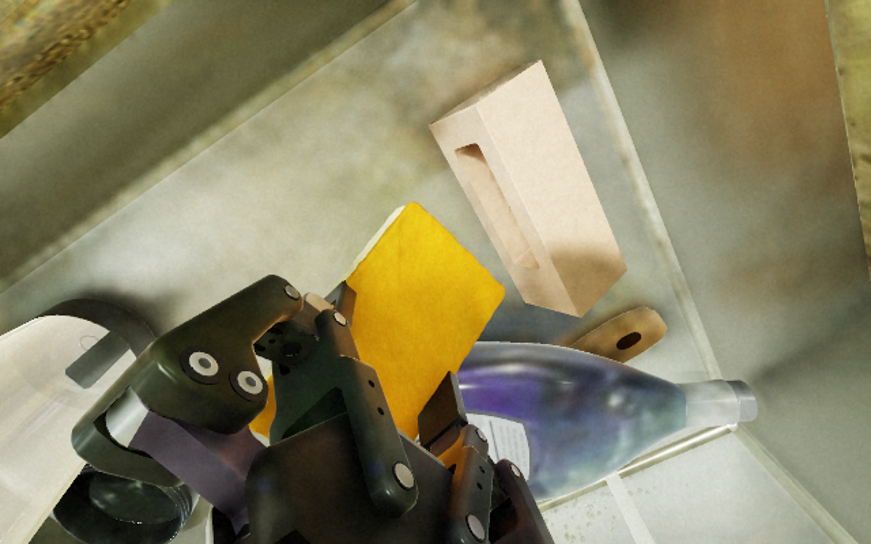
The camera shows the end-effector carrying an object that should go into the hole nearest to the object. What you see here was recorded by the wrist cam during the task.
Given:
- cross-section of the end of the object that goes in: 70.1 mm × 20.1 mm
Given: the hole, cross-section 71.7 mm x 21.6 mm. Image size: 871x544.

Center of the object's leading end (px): [456, 247]
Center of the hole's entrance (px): [497, 210]
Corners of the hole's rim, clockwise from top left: [452, 149], [477, 142], [541, 269], [514, 265]
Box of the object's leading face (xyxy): [406, 200, 504, 288]
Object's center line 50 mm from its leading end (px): [399, 327]
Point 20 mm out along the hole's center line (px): [469, 233]
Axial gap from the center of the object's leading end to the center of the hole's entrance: 26 mm
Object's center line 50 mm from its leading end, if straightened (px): [379, 310]
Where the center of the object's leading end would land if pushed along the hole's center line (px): [491, 219]

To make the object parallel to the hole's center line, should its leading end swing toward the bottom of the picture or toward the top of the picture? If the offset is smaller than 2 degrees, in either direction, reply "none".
Down

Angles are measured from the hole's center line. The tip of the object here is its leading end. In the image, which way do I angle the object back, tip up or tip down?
Tip down

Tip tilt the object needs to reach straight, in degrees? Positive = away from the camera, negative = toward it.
-2°

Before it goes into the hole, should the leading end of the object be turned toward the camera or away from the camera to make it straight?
toward

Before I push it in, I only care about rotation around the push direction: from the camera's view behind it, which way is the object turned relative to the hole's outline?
Counterclockwise

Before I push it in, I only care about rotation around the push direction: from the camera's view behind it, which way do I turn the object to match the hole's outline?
Clockwise

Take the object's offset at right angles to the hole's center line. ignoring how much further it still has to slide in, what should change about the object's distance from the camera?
make it closer

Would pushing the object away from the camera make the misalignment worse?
Yes
